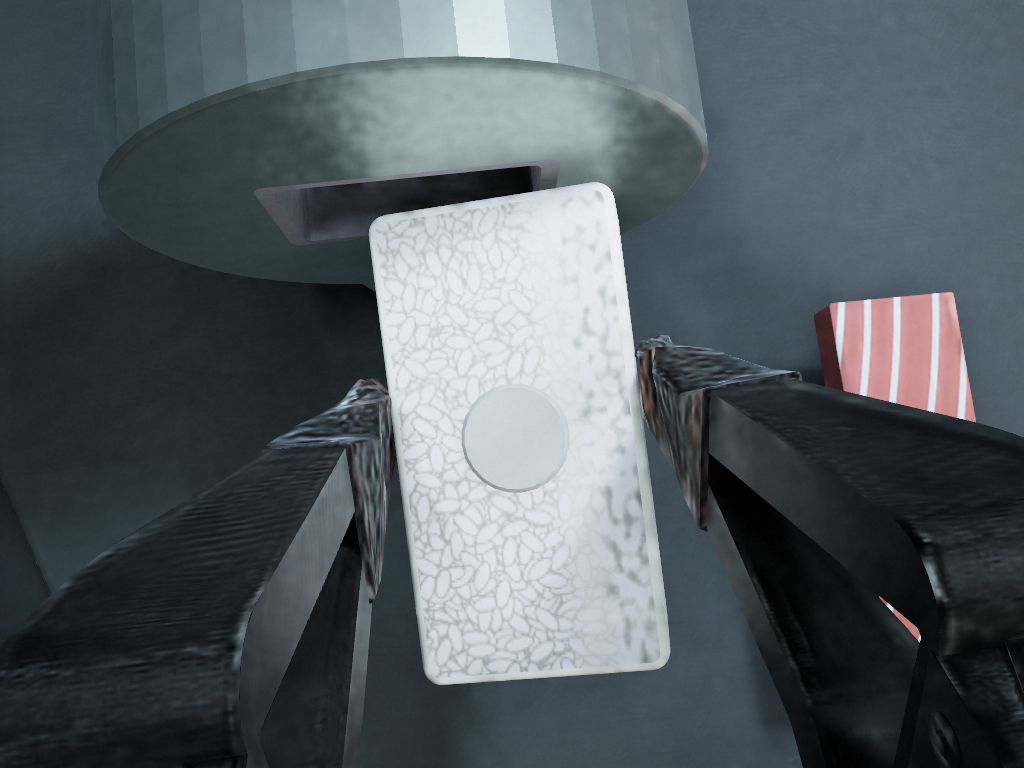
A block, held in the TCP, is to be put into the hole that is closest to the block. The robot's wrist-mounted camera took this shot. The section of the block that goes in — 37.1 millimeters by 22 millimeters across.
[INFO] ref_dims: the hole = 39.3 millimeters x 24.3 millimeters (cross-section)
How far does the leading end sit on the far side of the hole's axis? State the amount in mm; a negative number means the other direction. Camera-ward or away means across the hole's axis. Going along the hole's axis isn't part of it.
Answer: -0.5
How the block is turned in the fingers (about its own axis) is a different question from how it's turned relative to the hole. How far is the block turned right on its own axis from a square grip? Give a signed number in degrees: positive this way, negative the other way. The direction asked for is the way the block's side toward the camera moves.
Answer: -10.5
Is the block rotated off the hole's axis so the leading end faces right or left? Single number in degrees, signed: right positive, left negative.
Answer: -1.2
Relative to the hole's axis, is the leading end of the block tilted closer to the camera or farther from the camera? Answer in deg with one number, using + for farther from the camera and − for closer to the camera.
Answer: -7.7
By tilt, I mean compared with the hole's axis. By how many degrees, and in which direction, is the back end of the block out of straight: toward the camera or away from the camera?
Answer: 7.7°, away from the camera
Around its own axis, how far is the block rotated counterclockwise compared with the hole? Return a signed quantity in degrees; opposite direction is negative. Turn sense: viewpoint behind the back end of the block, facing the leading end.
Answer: 9.9
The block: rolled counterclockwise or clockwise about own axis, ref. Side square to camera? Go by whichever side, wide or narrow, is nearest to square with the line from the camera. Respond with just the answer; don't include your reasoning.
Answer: counterclockwise
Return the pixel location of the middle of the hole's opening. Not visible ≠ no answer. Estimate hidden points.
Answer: [415, 206]
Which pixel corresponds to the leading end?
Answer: [497, 210]
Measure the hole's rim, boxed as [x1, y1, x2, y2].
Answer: [272, 164, 541, 241]
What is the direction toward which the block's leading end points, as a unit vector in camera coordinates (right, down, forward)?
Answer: [-0.13, -0.99, 0.01]
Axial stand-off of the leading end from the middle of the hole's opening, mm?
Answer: 2.2 mm
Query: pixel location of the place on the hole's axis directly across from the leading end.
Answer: [416, 219]
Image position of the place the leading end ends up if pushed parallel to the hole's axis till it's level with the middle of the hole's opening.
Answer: [495, 197]
